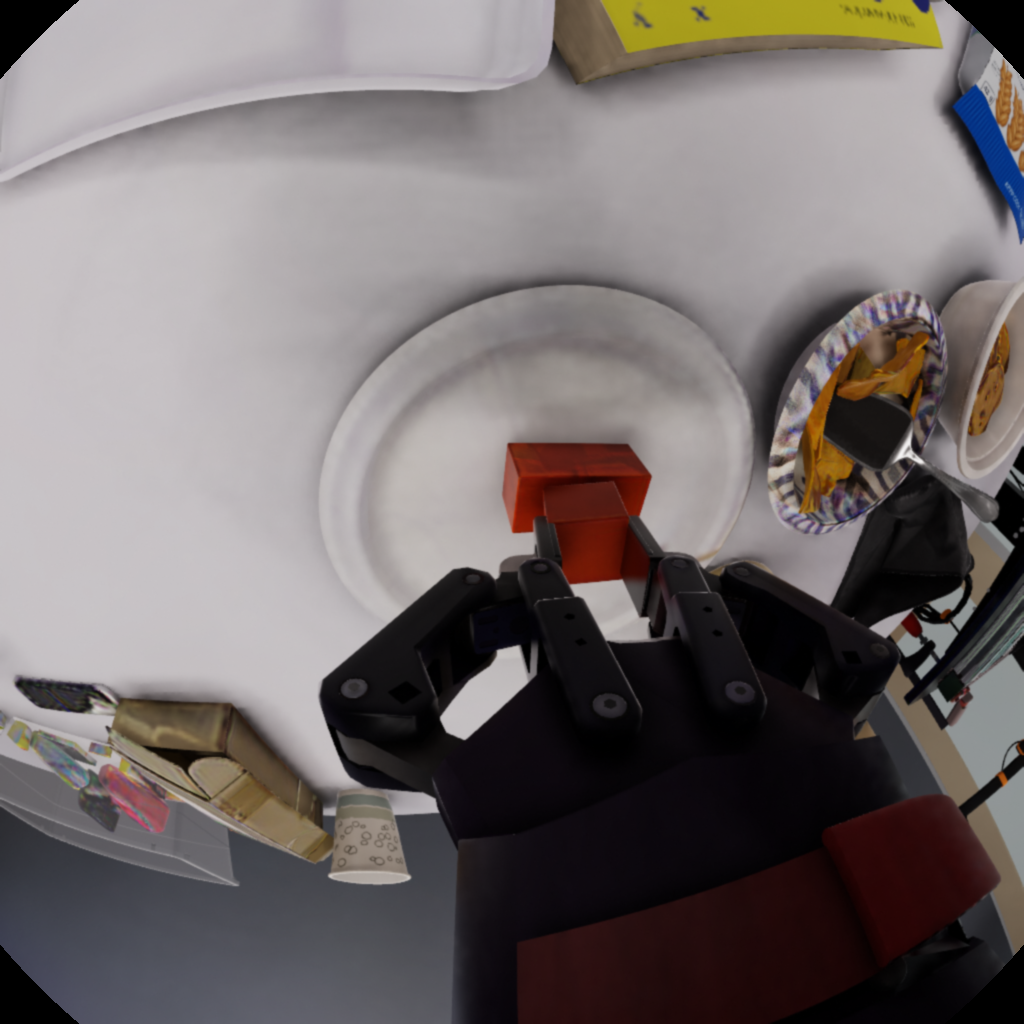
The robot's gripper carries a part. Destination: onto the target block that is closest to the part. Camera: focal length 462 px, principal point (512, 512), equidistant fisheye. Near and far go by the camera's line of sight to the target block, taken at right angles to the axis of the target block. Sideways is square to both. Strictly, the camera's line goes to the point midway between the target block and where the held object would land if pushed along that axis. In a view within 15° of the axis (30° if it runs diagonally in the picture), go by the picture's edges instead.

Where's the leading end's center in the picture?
(579, 514)

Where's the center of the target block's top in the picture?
(583, 504)

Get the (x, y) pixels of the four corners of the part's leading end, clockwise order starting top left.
(542, 486), (614, 480), (612, 539), (546, 545)

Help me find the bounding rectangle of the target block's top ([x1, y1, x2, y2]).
[511, 475, 653, 534]

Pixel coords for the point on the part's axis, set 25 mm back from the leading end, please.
(588, 549)

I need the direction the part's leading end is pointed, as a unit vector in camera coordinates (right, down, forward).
[-0.01, -0.51, 0.86]

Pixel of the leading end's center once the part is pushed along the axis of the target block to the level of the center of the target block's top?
(575, 506)

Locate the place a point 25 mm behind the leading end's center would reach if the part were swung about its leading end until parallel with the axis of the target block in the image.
(598, 555)

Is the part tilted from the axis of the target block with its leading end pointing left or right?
right

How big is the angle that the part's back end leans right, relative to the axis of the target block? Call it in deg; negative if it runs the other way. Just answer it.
-5.5

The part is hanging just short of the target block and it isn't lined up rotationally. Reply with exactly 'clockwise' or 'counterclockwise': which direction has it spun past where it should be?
counterclockwise

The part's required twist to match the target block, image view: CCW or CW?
CW

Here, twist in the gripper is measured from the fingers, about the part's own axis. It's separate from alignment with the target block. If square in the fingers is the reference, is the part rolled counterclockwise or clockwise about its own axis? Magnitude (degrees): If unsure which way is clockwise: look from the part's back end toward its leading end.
counterclockwise, 6.0°

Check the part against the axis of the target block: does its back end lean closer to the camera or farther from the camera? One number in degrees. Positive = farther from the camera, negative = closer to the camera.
-11.0

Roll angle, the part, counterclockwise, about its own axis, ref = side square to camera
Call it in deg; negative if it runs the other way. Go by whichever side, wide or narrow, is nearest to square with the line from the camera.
-11.2

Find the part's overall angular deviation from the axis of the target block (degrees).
12.3°
